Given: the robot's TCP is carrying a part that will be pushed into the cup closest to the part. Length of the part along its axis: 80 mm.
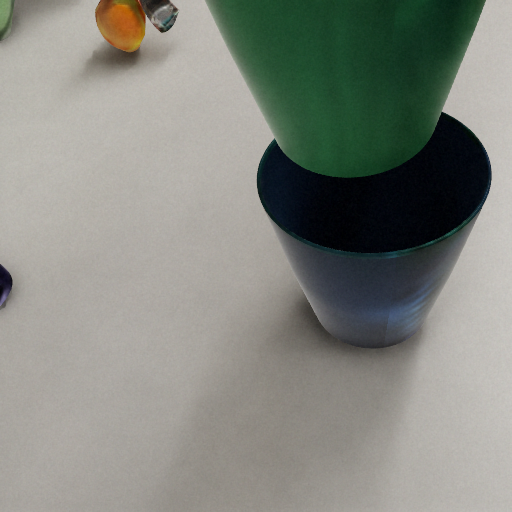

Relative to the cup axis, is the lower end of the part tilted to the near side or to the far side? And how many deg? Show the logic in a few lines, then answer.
If it were straight, the part would be seen about 53° from end-on
It's seen about 46° from end-on
Its rear end leans 53 - 46 = 7° to the near side, so its lower end points to the far side
=> far side, 7 degrees
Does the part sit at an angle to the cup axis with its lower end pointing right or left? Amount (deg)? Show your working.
Lower end at (352, 115)
30 mm back along its center line: (349, 34)
If it were straight, that would be at (351, 26)
The difference has a component of 1.4 px left
At about 3.66 px/mm, that's 1.4 / 3.66 = 0.4 mm
Its rear end leans asin(0.4 / 30) = 1° that way, so its lower end points right
=> right, 1 degree
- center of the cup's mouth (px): (369, 167)
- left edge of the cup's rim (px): (260, 170)
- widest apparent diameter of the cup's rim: 227 px
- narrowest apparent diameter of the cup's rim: 152 px
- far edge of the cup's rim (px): (368, 100)
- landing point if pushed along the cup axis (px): (353, 164)
